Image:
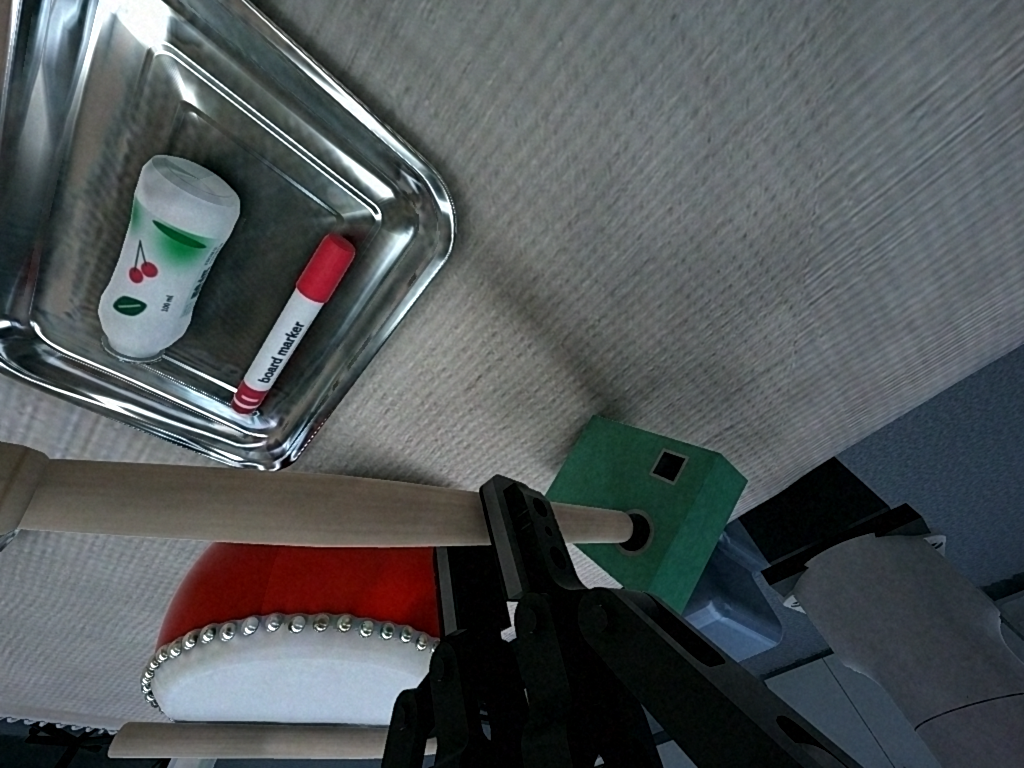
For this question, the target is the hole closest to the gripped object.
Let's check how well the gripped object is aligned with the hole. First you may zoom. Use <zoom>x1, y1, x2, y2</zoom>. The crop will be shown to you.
<zoom>530, 440, 690, 600</zoom>
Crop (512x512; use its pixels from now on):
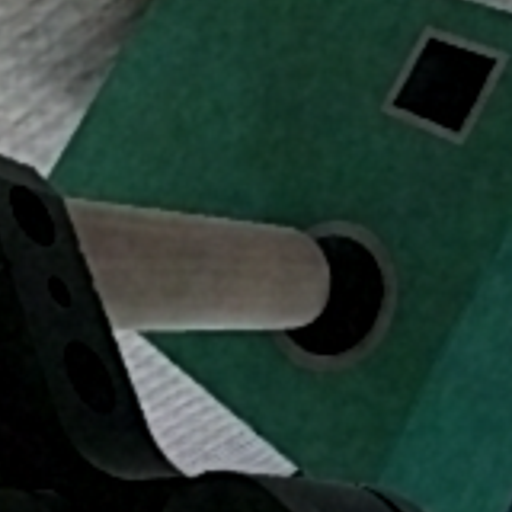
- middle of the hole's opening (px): (328, 293)
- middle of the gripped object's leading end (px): (288, 276)
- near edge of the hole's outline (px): (374, 323)
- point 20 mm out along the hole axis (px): (262, 250)
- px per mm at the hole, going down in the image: 5.6
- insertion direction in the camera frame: [0.72, 0.55, 0.43]
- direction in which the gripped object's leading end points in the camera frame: [0.61, 0.30, 0.73]
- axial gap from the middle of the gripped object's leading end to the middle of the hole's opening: 7.3 mm
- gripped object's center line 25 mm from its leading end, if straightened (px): (202, 221)
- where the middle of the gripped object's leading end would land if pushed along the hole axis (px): (312, 291)
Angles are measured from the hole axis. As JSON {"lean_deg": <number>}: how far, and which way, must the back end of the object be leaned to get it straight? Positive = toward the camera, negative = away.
{"lean_deg": -20}
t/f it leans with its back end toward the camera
true
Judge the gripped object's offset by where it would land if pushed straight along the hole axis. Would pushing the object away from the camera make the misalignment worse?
Yes
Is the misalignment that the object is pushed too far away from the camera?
Yes
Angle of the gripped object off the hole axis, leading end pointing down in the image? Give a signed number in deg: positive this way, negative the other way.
-11
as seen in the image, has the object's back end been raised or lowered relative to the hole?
it's been lowered.
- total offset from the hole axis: 3.5 mm
